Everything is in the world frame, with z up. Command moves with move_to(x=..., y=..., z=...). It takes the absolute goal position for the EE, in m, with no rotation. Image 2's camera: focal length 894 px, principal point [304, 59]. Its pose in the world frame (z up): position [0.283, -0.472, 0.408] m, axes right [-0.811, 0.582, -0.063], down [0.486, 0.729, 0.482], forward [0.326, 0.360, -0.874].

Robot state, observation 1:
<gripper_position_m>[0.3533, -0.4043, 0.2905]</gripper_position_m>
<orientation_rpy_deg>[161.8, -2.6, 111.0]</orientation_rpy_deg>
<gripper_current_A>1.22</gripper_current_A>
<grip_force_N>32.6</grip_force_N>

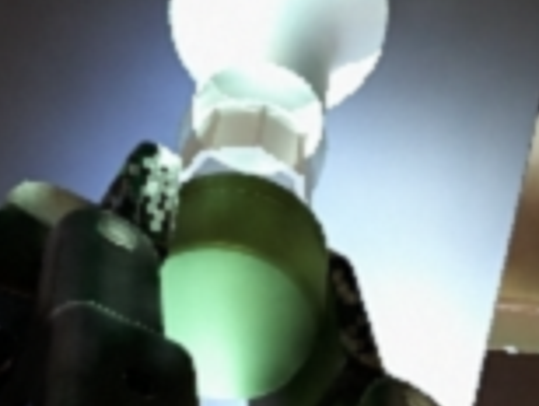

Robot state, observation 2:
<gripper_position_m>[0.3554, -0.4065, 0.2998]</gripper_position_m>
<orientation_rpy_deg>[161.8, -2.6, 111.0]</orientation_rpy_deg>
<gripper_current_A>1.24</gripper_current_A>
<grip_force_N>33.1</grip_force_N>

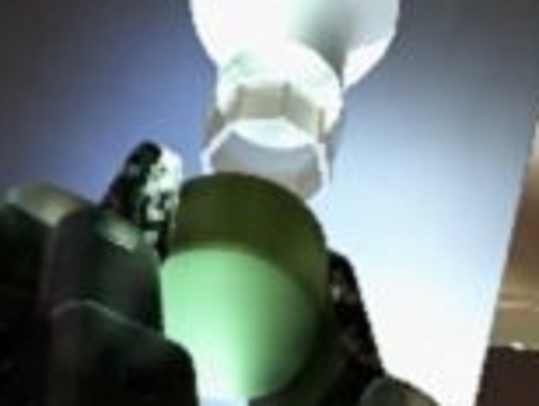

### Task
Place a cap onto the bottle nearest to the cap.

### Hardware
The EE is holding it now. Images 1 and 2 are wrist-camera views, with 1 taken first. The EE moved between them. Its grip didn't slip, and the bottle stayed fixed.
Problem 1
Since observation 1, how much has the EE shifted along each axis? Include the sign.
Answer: [0.0021, -0.0022, 0.0093]

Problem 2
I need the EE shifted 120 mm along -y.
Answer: move_to(x=0.3554, y=-0.5265, z=0.2998)
